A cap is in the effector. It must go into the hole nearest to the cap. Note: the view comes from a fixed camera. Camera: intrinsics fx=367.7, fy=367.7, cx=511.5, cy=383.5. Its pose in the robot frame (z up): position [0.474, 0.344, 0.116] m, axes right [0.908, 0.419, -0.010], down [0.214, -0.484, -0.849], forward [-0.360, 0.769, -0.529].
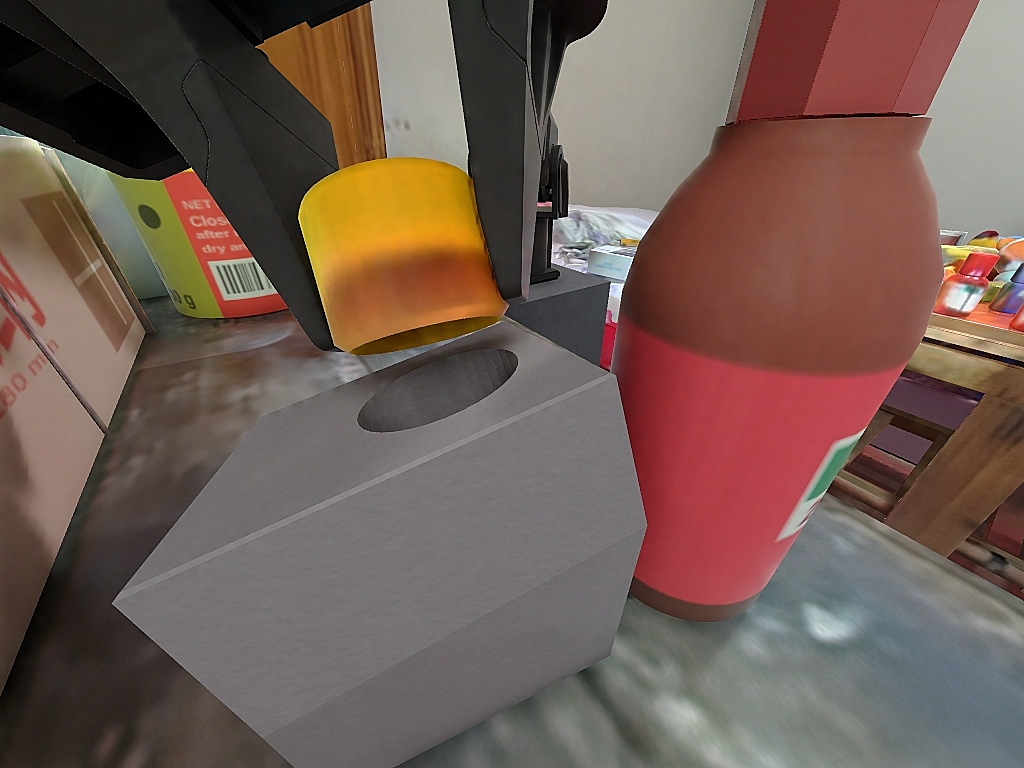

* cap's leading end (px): (428, 336)
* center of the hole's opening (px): (438, 383)
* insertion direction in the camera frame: [0.29, 0.87, 0.39]
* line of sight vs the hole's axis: 71°
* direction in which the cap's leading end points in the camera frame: [0.25, 0.97, 0.06]
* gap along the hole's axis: 10.2 mm
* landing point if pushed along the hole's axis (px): (447, 381)
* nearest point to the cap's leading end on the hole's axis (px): (419, 339)
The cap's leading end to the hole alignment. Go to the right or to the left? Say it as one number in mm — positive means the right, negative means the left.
-1.8
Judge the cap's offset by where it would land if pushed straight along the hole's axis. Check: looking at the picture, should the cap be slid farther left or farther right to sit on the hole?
Farther left
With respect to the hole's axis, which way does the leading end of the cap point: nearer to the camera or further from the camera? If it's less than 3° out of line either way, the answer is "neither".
nearer
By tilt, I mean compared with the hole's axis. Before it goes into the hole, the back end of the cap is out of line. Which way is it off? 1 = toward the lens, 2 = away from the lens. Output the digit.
2
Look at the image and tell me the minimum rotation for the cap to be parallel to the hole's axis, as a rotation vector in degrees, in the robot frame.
[18, 7, 6]
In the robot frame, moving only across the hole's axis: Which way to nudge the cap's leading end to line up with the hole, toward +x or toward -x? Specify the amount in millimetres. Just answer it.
1.6 mm -x
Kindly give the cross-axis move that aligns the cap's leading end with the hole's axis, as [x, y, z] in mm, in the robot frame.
[-1.6, -0.8, -0.5]
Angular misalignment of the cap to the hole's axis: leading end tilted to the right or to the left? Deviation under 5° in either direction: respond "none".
left
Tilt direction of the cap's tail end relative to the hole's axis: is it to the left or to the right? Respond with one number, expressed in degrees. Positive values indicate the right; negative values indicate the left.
8
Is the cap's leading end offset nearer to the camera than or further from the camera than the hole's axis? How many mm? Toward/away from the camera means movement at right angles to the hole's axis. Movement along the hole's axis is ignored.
0.6 mm nearer
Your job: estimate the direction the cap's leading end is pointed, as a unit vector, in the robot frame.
[0.41, -0.32, -0.85]
